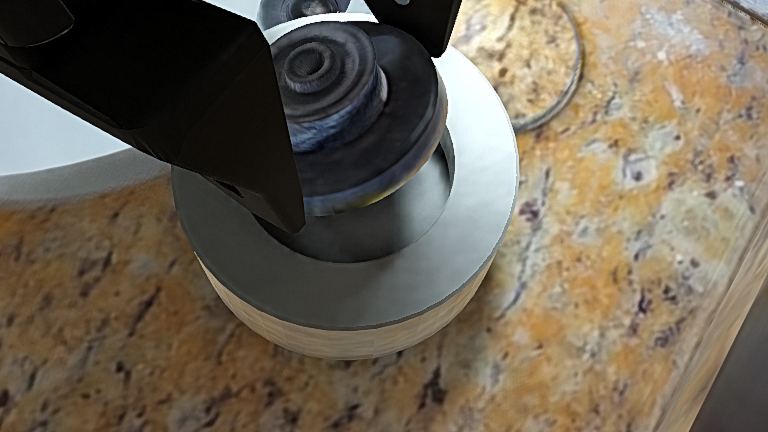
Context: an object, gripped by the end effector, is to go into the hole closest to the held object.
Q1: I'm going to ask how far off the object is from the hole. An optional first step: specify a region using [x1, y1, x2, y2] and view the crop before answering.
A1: [160, 0, 530, 370]
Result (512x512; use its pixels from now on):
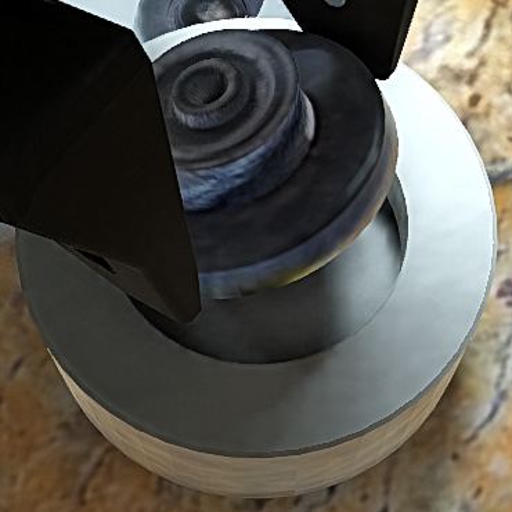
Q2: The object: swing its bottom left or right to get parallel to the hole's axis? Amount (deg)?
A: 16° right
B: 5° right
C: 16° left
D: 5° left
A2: C
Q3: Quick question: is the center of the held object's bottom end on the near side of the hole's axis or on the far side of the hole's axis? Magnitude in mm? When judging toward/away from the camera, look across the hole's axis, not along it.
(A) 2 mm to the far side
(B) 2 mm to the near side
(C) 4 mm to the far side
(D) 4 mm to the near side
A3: C
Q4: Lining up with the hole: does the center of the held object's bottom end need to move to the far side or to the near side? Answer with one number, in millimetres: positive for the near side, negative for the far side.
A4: 4
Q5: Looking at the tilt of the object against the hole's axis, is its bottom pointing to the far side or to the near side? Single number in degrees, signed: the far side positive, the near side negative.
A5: -13
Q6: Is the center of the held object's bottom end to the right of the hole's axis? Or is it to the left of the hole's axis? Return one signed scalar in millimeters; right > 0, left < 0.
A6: -2
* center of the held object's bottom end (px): (244, 167)
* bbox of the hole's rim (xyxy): [107, 89, 408, 363]
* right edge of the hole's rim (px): (408, 217)
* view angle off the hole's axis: 25°
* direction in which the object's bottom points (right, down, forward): [0.25, 0.53, 0.81]
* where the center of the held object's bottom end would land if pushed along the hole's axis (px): (245, 198)
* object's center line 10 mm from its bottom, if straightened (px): (243, 136)
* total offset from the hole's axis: 5 mm
